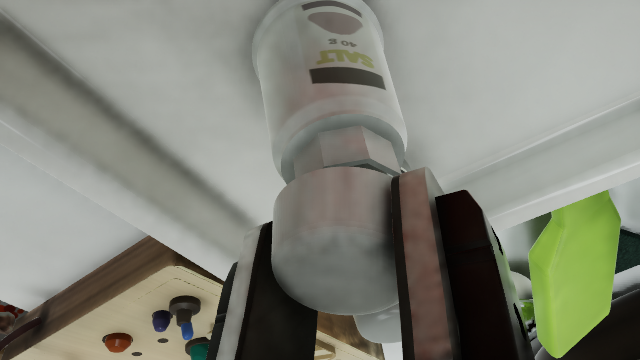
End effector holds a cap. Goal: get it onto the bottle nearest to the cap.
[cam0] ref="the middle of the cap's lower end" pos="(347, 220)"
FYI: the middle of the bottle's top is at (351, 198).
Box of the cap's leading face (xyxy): [273, 166, 423, 263]
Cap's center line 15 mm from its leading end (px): (344, 281)
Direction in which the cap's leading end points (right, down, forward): [0.08, -0.71, 0.70]
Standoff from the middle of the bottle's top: 9.8 mm
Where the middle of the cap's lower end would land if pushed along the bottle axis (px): (340, 187)
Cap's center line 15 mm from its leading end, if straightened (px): (359, 282)
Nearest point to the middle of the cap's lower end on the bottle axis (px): (358, 231)
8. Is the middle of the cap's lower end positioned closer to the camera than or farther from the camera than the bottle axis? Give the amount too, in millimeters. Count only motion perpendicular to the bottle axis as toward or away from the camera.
Closer, 4.7 mm
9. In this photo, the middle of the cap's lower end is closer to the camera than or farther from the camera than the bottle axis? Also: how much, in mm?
Closer, 4.7 mm
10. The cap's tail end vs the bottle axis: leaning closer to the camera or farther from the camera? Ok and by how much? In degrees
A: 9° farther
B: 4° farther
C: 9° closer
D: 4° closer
D
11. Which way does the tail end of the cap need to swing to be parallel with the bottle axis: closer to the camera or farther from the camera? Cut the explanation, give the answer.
Farther
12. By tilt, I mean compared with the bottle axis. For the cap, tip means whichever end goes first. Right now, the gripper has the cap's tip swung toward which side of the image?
Right
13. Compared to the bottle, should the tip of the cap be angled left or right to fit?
Left.
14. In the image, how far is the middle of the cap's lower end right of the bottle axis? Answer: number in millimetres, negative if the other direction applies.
-2.0
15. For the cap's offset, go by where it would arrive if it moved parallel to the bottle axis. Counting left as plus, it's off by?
2.0 mm
